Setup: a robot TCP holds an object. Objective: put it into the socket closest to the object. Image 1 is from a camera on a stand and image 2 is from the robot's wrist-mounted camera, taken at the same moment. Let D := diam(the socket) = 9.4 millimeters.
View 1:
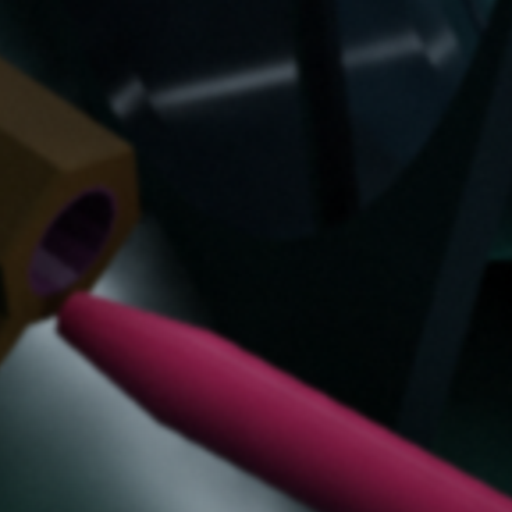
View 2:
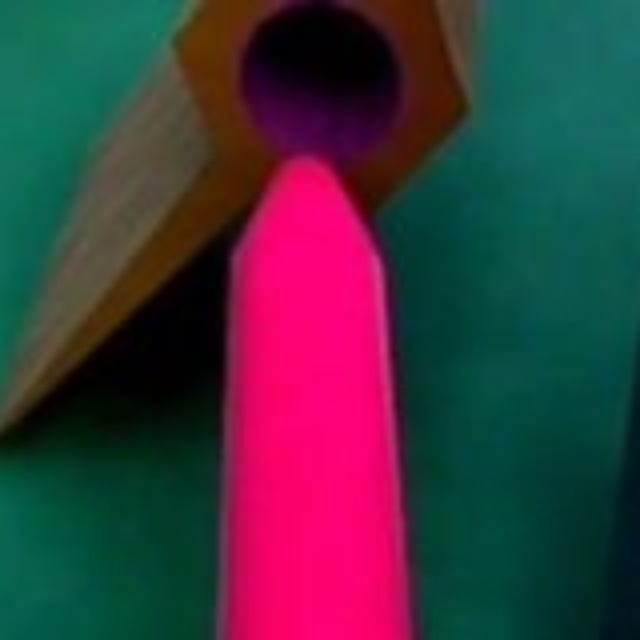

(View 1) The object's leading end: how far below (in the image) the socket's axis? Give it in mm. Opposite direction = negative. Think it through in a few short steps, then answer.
Leading end at x=70, y=313, socket at x=73, y=241
Gap along the axis ≈ 1.7 mm
Pushed straight in, it lands at x=54, y=302
Its miss has a component of 60.7 px toward the bottom of the picture
Scale that way ≈ 12.66 px/mm
Offset = 60.7 / 12.66 = 4.8 mm
Answer: 4.8
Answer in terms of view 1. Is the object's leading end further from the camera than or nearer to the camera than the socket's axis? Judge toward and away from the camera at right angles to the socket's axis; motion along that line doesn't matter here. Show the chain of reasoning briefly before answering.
View 1: leading end at x=70, y=313, socket at x=73, y=241
View 2: leading end at x=304, y=188, socket at x=320, y=82
Let g be the gap along the axis, d the offset away from view 1's camera, and s the offset downward in view 1
s ≈ 4.8 mm
In view 1 it looks 3.1 mm out along the axis: 0.89 g + 0.46 d = 3.1
In view 2 it looks 0.3 mm across the axis (right is positive): 0.85 d - 0.52 s = 0.3
Solving: g = 1.8 mm, d = 3.3 mm
Answer: Further
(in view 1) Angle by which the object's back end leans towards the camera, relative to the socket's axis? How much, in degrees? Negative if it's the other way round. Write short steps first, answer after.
If it were straight, the object would be seen about 63° from end-on
It's seen about 66° from end-on
Its back end leans 66 - 63 = 3° further from the camera, so its leading end points nearer to the camera
Answer: -3
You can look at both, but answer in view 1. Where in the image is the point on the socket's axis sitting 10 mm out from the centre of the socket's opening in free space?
x=167, y=306
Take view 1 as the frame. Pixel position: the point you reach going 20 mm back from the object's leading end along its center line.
x=276, y=429
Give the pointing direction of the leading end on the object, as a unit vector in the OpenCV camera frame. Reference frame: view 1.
[-0.84, -0.45, 0.29]
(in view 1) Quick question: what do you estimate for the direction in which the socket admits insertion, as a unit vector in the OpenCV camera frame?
[-0.78, -0.51, 0.35]
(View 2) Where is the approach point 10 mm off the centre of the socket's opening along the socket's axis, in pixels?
x=305, y=157
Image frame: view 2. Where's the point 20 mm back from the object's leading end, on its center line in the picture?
x=307, y=351
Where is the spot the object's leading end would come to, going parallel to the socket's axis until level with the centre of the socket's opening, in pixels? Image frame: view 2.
x=307, y=175
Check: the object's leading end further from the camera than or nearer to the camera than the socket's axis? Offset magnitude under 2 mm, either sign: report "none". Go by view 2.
Further
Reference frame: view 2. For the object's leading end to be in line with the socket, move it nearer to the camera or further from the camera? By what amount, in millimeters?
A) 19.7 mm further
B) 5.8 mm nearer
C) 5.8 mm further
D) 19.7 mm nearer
B
